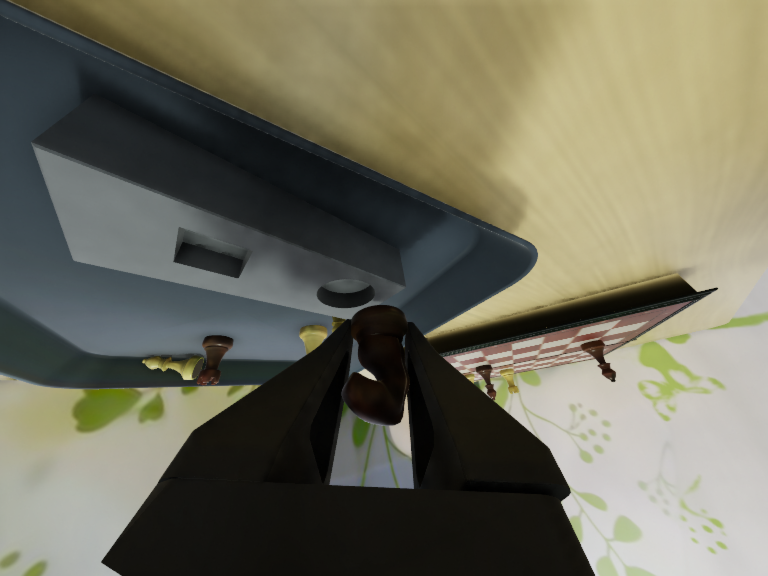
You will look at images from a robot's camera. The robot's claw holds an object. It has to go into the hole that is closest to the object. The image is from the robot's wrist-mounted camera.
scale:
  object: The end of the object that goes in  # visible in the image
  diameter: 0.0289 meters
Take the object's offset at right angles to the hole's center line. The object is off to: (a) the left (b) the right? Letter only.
b
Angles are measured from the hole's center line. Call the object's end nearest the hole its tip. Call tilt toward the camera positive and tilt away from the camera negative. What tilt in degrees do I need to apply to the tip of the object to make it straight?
+8°
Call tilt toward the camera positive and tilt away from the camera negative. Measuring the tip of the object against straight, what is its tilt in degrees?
-8°
